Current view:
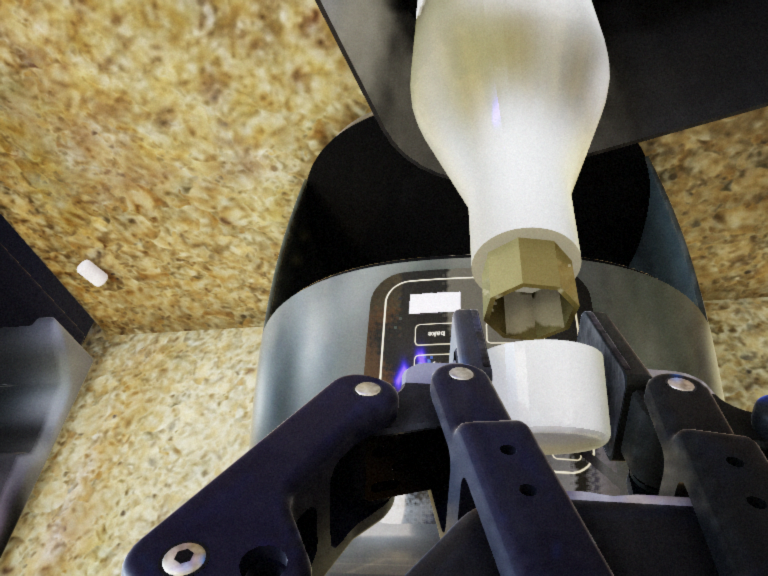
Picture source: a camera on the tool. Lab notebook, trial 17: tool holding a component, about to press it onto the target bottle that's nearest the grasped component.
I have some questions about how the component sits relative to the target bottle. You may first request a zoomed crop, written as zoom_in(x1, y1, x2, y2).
zoom_in(380, 220, 680, 520)
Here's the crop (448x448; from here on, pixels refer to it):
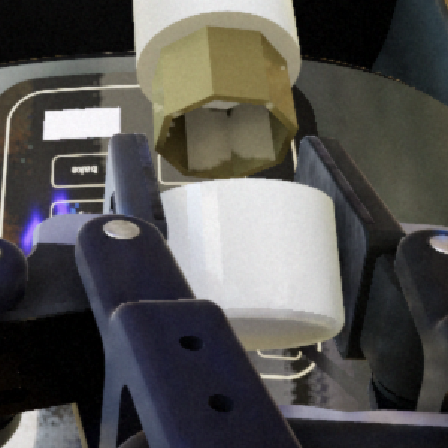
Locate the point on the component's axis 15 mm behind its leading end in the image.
[241, 302]
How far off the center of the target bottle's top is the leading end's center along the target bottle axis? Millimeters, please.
17.5 mm
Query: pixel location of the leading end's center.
[234, 211]
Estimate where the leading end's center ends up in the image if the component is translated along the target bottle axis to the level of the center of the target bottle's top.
[226, 129]
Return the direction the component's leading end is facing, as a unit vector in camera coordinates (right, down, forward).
[0.04, -0.90, 0.43]
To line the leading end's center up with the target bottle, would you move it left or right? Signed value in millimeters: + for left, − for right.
+0.3
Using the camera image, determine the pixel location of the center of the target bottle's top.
[225, 139]
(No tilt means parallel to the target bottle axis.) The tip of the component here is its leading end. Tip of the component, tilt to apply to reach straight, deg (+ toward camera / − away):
-15°
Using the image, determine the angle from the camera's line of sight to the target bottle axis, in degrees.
51°
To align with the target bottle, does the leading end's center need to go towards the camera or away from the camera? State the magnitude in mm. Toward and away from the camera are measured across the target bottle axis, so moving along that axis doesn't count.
away, 2.7 mm
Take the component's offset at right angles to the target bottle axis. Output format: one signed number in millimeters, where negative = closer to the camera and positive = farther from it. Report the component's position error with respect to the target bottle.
-2.7
